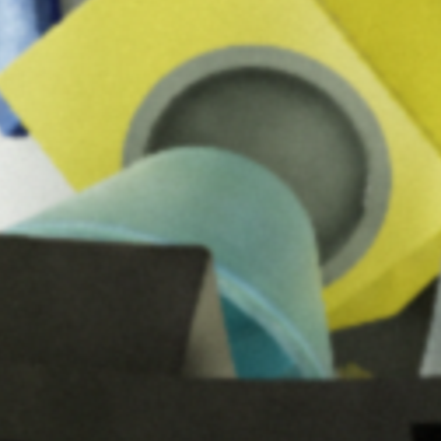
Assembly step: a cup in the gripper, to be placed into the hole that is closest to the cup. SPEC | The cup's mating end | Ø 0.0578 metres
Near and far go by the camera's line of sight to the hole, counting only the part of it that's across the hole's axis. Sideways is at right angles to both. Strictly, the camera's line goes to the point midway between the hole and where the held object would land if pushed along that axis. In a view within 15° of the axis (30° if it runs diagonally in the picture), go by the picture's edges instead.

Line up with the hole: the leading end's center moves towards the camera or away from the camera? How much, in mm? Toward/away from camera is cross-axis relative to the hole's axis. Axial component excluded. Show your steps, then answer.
Leading end at [206, 248], hole at [253, 178]
Gap along the axis ≈ 12.0 mm
Pushed straight in, it lands at [213, 234]
Its miss has a component of 67.6 px away from the camera
Scale that way ≈ 3.63 px/mm
Offset = 67.6 / 3.63 = 18.6 mm
Final answer: 18.6 mm towards
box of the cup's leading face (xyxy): [100, 145, 317, 342]
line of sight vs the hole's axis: 16 deg
